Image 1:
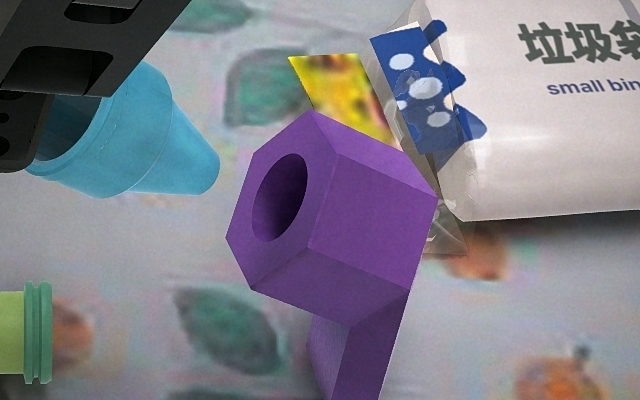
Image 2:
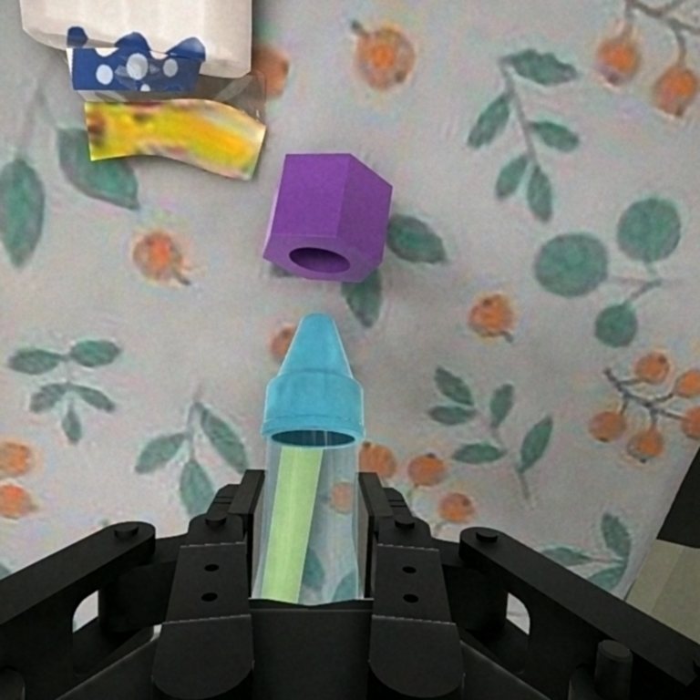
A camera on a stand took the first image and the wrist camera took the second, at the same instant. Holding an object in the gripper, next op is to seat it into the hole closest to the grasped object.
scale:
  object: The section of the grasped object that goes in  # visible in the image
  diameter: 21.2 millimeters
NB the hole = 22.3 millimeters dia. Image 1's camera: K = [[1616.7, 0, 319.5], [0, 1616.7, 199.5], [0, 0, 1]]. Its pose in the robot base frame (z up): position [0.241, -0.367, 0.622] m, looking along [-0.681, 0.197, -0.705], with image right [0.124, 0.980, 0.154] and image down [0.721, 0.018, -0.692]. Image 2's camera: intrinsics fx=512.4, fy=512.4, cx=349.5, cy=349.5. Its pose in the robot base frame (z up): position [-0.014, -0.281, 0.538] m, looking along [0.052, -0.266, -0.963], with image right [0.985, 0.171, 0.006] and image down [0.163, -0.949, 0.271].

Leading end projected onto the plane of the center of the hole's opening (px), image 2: [327, 262]
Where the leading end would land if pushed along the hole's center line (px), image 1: [280, 205]
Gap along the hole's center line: 21.5 mm
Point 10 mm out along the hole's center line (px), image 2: [315, 287]
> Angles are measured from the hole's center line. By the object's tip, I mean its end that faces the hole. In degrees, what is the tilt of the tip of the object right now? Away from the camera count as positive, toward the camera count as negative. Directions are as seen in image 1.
+12°
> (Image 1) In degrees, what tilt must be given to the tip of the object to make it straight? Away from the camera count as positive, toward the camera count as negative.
-12°
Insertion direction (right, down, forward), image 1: [0.79, 0.34, 0.51]
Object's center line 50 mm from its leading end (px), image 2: [312, 463]
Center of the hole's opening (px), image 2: [319, 260]
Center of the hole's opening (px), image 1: [279, 197]
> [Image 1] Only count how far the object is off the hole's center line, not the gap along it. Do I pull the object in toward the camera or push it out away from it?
Push it out away from the camera, 2.3 mm.
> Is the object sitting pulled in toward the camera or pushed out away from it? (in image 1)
Pulled in toward the camera, 2.3 mm.
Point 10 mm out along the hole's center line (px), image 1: [244, 182]
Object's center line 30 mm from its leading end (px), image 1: [106, 123]
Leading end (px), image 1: [204, 173]
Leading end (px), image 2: [317, 319]
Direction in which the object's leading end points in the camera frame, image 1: [0.66, 0.35, 0.67]
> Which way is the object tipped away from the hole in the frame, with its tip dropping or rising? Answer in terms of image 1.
dropping
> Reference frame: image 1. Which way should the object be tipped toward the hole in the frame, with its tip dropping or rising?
rising
